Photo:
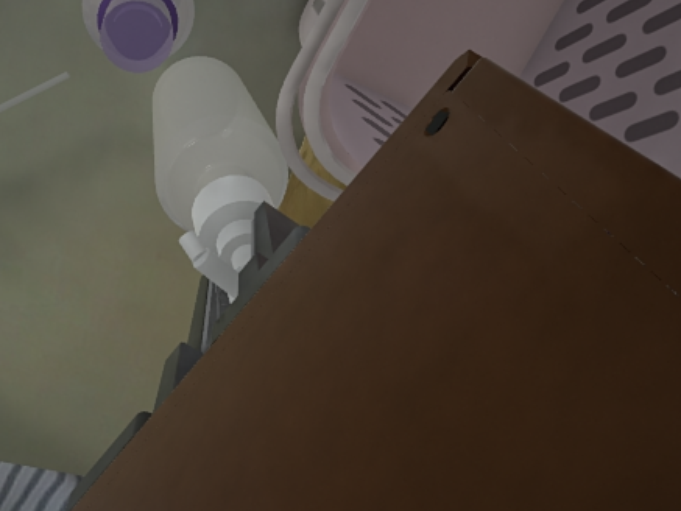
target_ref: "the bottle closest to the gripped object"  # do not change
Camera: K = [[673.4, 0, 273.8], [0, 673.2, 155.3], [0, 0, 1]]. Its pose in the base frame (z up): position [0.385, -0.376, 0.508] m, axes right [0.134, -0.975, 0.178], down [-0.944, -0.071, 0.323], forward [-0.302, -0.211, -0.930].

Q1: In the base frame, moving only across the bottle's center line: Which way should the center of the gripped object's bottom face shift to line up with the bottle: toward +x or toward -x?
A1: +x

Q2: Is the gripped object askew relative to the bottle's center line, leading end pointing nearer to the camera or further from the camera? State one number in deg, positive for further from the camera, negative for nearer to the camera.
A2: -7

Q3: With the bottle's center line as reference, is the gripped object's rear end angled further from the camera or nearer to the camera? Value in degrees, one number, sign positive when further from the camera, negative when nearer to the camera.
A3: +7

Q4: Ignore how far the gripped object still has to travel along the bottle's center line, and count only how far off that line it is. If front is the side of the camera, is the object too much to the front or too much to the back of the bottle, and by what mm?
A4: Too much to the back, 1.8 mm.

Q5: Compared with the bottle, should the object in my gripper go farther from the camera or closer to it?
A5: It should go closer to the camera.

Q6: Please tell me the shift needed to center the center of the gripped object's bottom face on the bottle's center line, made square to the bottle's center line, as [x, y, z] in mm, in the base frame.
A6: [1.7, 0.6, 0.0]

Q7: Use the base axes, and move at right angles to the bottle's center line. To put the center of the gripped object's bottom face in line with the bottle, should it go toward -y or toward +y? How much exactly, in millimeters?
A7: 0.6 mm +y

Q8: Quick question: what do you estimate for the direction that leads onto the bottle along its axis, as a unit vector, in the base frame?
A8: [0.00, 0.00, -1.00]

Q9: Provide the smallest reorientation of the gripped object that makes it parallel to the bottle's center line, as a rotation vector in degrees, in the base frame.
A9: [-2, 7, 0]

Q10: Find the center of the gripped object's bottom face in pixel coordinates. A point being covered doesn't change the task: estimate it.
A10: [231, 209]

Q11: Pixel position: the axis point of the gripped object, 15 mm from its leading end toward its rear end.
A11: [239, 235]

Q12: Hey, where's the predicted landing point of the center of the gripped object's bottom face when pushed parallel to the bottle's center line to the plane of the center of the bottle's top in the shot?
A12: [228, 197]
